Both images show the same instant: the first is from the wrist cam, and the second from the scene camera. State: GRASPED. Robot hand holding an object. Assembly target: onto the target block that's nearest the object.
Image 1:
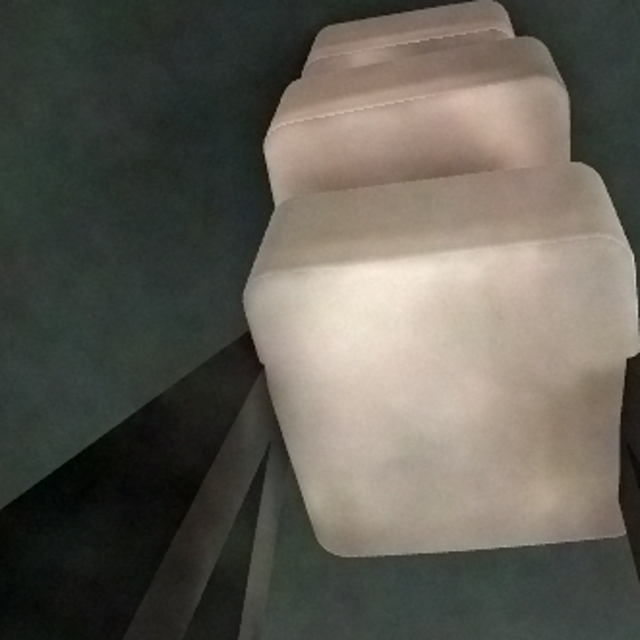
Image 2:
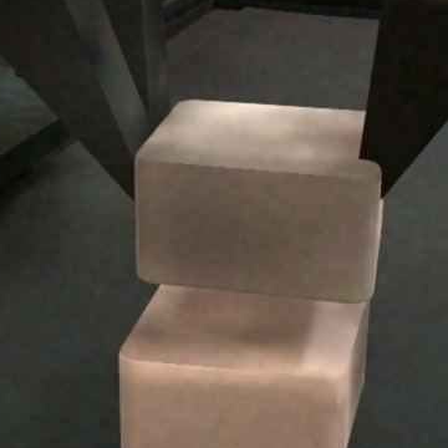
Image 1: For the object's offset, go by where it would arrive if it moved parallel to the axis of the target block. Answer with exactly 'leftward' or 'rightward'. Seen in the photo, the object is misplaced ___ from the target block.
rightward
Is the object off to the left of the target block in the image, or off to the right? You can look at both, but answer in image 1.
It's off to the right.
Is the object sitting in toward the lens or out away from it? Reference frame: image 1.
out
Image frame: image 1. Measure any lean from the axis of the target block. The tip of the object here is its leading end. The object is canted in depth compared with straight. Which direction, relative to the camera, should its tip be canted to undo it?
Toward the camera
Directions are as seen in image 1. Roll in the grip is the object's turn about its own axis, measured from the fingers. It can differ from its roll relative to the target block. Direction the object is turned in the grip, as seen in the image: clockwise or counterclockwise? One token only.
counterclockwise
